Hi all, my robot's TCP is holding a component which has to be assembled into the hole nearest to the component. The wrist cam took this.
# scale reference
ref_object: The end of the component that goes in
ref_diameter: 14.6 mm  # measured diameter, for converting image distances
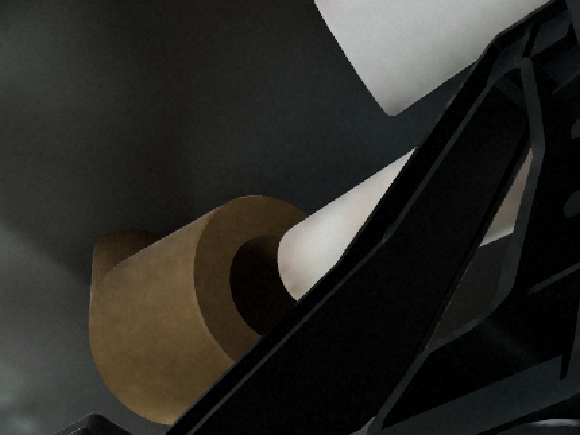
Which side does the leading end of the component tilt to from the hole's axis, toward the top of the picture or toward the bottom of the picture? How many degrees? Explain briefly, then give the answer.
Leading end at x=311, y=270
10 mm back along its center line: x=356, y=246
If it were straight, that would be at x=355, y=250
The difference has a component of 3.2 px toward the top of the picture
At about 7.32 px/mm, that's 3.2 / 7.32 = 0.4 mm
Its rear end leans asin(0.4 / 10) = 2° that way, so its leading end points toward the bottom of the picture
Final answer: 2° down

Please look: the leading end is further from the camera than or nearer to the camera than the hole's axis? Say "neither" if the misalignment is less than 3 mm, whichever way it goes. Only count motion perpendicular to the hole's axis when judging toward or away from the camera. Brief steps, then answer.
Leading end at x=311, y=270, hole at x=276, y=288
Gap along the axis ≈ 15.0 mm
Pushed straight in, it lands at x=251, y=297
Its miss has a component of 26.6 px nearer to the camera
Scale that way ≈ 5.17 px/mm
Offset = 26.6 / 5.17 = 5.1 mm
Final answer: nearer

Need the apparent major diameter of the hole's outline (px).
112

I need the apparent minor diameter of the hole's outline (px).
86

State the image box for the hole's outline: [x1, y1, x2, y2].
[229, 235, 320, 342]

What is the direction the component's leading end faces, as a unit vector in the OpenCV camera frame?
[-0.64, 0.35, 0.69]
